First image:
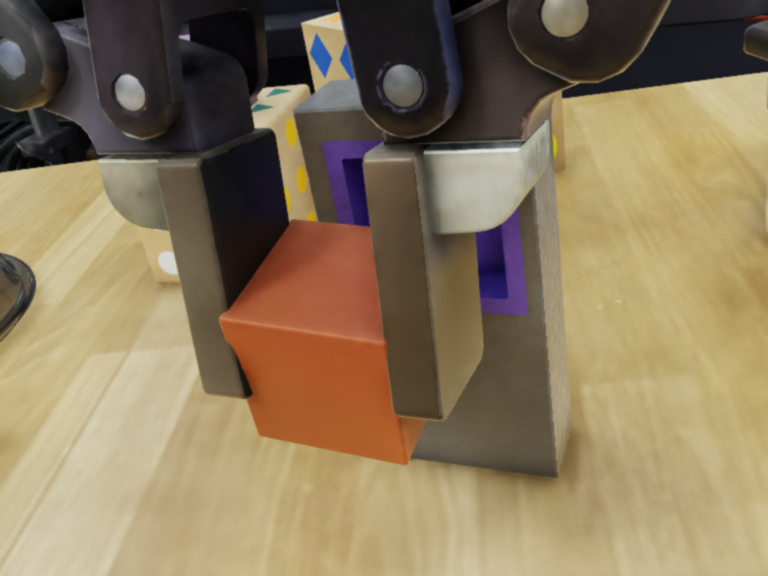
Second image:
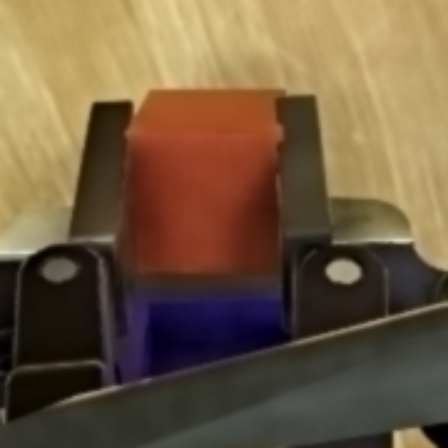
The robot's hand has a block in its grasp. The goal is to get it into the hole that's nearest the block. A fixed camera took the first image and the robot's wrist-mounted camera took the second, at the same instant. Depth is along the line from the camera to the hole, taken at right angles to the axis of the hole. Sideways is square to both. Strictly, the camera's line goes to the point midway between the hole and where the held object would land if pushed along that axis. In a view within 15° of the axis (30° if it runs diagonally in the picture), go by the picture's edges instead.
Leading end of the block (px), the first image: (374, 286)
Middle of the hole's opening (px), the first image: (425, 229)
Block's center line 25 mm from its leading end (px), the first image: (315, 394)
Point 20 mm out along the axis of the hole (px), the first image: (389, 281)
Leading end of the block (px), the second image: (215, 243)
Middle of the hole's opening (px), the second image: (219, 346)
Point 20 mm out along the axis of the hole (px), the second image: (215, 262)
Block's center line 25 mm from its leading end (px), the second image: (210, 109)
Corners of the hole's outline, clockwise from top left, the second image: (147, 303), (291, 299), (300, 395), (138, 399)
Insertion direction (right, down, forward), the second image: [0.06, 0.84, 0.54]
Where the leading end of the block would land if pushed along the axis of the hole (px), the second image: (219, 355)
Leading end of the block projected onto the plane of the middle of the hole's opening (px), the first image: (423, 217)
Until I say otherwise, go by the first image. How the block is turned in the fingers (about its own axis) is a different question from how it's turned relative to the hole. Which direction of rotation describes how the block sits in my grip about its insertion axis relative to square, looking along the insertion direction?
Clockwise
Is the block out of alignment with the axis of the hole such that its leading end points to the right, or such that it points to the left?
Left
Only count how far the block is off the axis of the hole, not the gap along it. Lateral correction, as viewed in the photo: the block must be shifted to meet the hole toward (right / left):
Right
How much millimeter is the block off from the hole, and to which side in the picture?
1.7 mm to the left
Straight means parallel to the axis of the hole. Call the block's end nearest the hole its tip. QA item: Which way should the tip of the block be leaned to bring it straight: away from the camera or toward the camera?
The tip should be leaned 6° away from the camera.
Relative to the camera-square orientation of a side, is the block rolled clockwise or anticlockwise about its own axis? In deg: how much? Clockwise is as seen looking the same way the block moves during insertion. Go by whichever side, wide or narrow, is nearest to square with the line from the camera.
Anticlockwise, 29°
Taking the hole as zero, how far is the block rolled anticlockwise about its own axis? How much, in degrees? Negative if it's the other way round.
-5
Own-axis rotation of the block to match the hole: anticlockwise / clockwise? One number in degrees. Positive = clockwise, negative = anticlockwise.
-5
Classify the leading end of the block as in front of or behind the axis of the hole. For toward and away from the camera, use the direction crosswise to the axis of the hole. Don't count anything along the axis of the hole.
In front
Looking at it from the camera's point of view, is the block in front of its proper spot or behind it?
front
